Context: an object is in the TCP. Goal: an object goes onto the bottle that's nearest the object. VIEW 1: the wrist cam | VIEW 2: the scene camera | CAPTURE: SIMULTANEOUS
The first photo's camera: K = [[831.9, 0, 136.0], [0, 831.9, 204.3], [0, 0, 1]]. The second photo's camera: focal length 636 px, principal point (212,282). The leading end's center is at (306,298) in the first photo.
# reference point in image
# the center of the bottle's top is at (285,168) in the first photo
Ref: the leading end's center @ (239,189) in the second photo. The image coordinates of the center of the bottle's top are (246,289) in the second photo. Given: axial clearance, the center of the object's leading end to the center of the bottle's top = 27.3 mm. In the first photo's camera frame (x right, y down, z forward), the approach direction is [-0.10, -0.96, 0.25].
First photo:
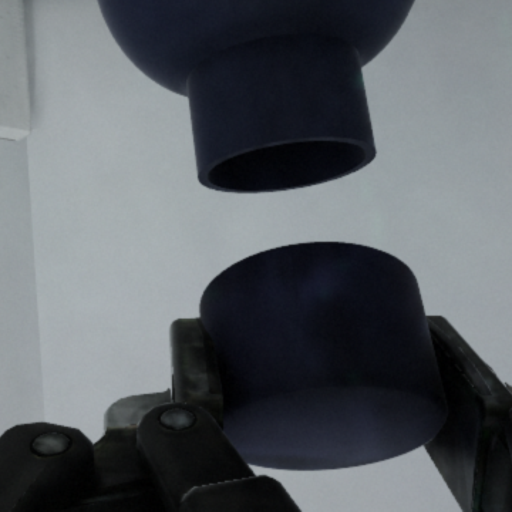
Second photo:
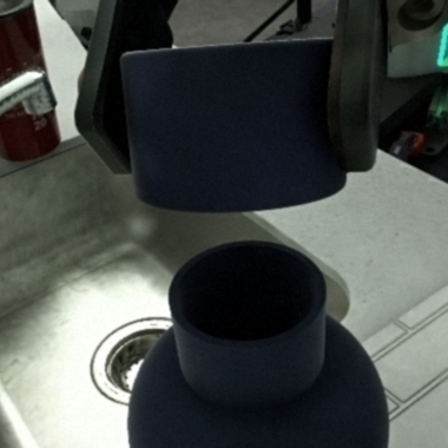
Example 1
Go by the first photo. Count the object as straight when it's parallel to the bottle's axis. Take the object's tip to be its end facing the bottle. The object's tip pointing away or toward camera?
away
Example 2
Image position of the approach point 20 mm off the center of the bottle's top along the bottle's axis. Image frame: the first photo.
(299,262)
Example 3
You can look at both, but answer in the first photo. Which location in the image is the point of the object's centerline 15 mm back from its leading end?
(316,368)
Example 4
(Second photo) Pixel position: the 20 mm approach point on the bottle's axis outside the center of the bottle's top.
(240,219)
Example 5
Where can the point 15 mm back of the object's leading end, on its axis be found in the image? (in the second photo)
(235,113)
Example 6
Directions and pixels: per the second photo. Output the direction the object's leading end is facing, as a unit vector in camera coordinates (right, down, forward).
[0.07, 0.94, 0.33]
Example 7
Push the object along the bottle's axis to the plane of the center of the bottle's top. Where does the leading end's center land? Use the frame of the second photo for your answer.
(247,288)
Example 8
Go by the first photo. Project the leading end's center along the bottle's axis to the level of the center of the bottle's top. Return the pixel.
(286,167)
